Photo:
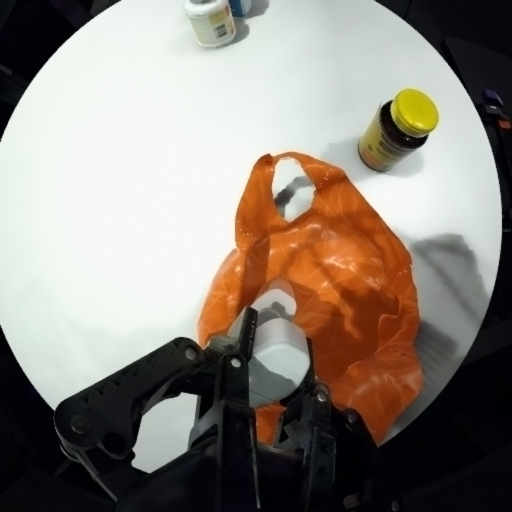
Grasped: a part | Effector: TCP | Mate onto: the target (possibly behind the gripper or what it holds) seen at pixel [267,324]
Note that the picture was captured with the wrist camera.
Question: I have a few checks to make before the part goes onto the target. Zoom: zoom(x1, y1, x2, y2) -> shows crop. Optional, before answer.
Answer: zoom(200, 280, 330, 410)
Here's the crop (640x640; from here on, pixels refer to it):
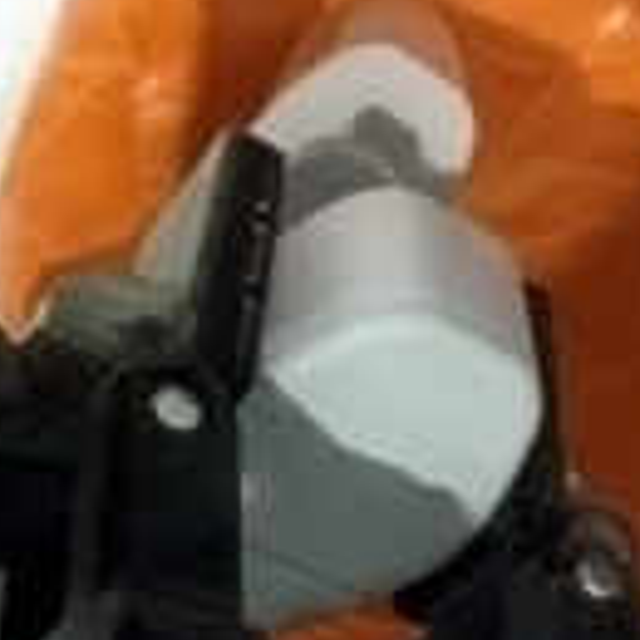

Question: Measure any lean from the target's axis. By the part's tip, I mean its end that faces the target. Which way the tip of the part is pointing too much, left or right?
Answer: It points too much to the left.

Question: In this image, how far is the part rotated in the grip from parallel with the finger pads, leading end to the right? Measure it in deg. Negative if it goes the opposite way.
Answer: 0

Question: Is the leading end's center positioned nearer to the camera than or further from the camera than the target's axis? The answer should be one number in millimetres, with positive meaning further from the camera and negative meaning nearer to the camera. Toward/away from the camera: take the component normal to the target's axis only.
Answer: 5

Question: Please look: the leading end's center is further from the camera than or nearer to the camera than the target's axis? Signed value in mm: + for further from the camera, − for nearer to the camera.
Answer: 5

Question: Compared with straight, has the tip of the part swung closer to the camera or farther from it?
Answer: closer

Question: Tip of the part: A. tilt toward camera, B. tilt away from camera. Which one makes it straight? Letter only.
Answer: B
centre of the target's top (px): (332, 218)
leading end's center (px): (334, 359)
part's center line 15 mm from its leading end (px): (333, 455)
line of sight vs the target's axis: 16°
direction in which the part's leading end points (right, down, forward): [0.05, -0.32, 0.94]
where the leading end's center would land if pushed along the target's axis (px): (347, 257)
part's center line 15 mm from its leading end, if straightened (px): (326, 416)
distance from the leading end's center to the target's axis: 6 mm
